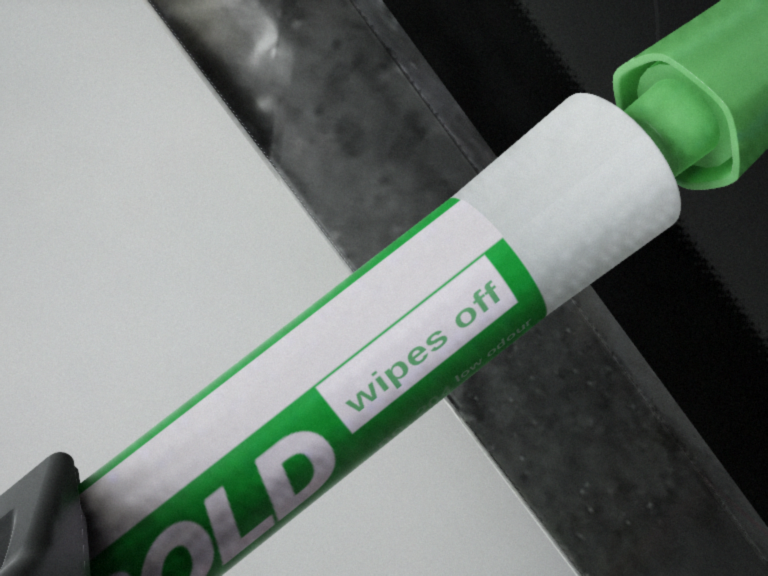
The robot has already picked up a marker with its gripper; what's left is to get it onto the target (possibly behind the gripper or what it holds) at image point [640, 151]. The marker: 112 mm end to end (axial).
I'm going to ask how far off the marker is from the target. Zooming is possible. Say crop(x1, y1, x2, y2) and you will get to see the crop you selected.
crop(330, 0, 750, 420)
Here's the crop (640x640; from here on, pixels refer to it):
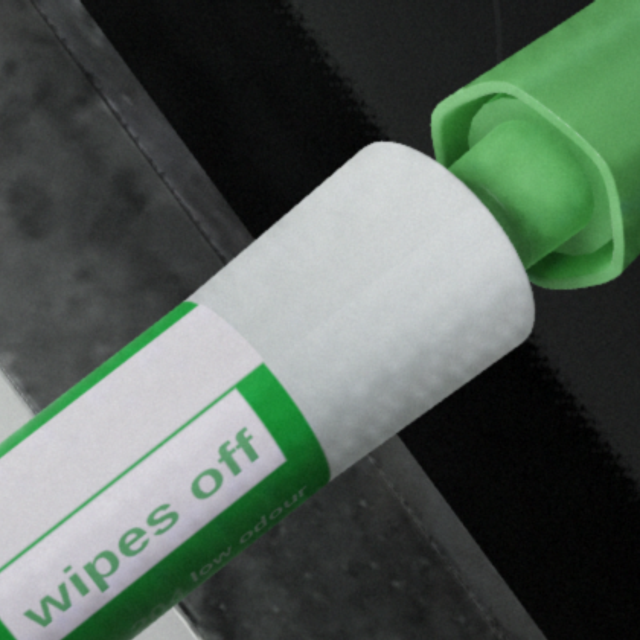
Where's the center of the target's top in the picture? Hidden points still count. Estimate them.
[472, 230]
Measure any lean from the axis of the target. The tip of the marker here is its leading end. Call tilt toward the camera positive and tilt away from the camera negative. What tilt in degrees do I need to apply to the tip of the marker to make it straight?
-5°
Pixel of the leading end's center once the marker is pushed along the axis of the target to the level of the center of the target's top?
[464, 227]
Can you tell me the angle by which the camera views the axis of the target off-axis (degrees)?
59°
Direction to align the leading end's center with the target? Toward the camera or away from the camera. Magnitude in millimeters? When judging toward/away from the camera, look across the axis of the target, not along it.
toward, 0.6 mm
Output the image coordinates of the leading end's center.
[442, 244]
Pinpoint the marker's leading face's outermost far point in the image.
[404, 275]
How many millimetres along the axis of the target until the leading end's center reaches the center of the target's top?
2.4 mm
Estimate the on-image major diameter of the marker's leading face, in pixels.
250 px
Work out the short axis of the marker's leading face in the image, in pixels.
108 px
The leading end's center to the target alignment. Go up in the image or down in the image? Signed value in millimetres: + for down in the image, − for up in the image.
0.6
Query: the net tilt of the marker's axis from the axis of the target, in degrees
5°
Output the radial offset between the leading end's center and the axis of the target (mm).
0.8 mm
